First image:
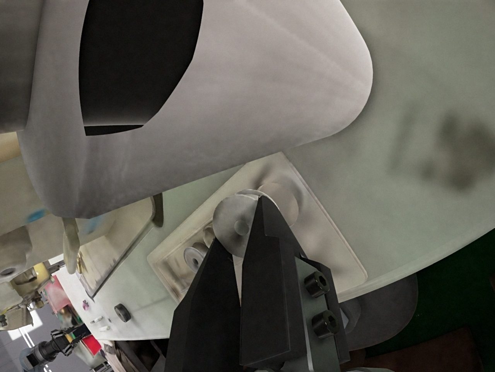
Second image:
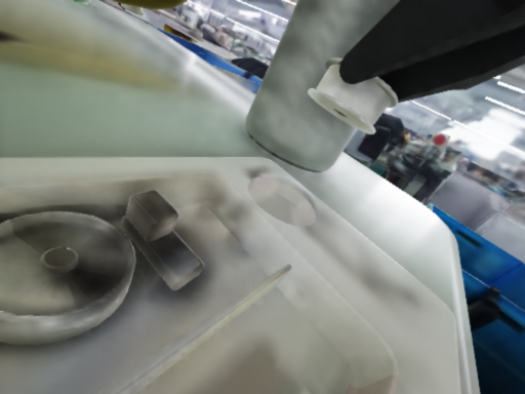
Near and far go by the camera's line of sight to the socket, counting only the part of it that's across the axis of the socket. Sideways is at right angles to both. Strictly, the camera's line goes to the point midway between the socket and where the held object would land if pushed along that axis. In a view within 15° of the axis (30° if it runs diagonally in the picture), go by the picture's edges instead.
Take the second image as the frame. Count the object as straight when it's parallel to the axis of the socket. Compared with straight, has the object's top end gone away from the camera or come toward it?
Away
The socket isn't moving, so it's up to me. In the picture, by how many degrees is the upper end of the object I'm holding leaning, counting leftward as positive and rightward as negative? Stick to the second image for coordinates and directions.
-3.4°
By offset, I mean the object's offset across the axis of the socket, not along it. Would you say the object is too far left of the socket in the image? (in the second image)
No
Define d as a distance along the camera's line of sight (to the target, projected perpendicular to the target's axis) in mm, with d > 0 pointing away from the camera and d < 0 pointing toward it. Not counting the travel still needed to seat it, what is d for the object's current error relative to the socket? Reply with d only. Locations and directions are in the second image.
10
